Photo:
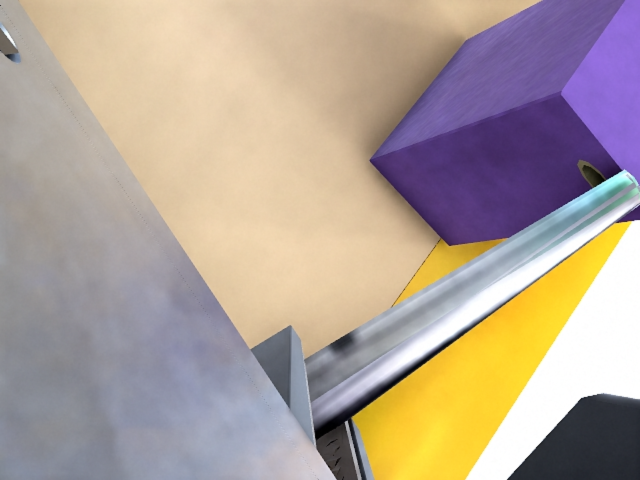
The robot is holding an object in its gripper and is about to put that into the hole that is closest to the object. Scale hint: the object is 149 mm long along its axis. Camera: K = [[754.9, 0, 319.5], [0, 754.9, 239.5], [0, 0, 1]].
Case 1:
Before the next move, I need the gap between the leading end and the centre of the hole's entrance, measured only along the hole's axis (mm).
1
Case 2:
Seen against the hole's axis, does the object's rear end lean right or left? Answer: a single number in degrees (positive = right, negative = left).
-23.4
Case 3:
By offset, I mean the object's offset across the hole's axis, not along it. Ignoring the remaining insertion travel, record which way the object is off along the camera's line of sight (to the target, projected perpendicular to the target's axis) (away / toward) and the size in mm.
Toward, 7 mm
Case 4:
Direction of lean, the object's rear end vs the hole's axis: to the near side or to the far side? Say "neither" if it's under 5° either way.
far side
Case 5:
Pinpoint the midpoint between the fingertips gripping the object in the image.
[271, 413]
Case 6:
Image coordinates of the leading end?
[637, 184]
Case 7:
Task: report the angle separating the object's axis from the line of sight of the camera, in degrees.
67.0
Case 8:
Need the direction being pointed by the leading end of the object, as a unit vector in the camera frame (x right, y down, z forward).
[0.84, -0.55, 0.03]
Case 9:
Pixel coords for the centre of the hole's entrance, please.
[601, 186]
